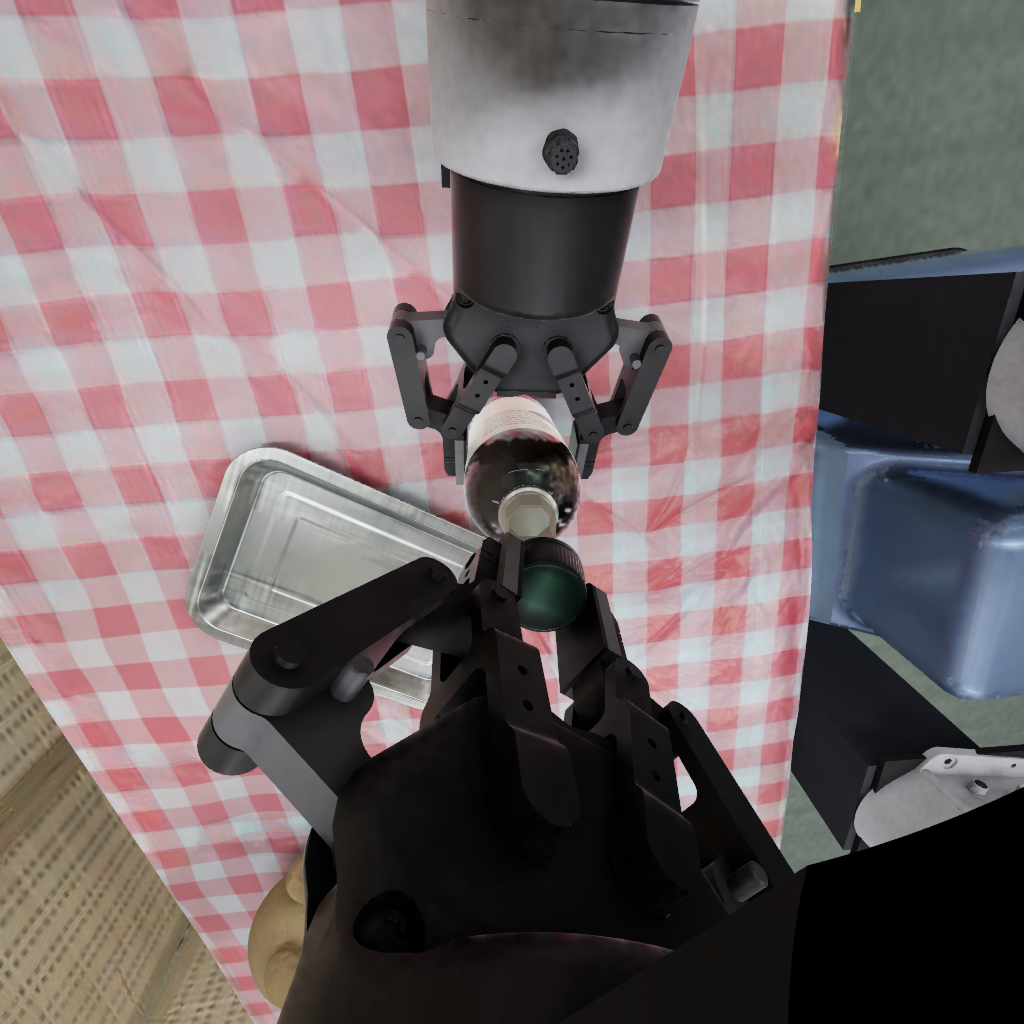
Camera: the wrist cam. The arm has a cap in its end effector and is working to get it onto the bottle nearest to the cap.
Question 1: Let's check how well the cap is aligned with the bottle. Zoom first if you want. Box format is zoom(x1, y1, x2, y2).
zoom(420, 440, 610, 630)
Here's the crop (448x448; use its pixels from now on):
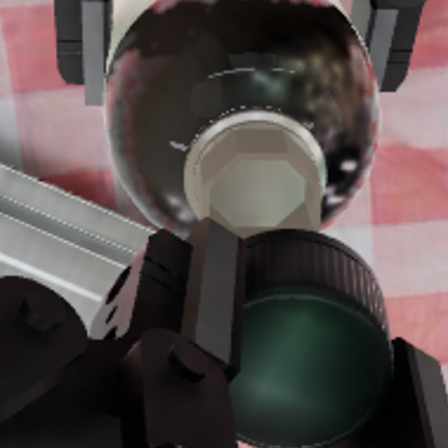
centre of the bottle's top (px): (261, 209)
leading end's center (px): (289, 312)
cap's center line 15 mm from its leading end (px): (291, 366)
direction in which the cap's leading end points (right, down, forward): [0.04, -0.41, 0.91]
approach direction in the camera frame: [-0.05, -0.38, 0.92]
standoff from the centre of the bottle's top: 43.9 mm
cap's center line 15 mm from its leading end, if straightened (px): (300, 363)
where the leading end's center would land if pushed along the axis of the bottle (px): (264, 199)
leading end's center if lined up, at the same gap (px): (285, 324)
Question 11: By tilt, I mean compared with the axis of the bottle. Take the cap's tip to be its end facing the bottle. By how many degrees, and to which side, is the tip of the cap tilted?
5° to the right
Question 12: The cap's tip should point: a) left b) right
a
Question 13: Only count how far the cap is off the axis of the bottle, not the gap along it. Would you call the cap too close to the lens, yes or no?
Yes
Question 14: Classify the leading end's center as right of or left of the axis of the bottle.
right
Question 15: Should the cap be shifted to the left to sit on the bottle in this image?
Yes
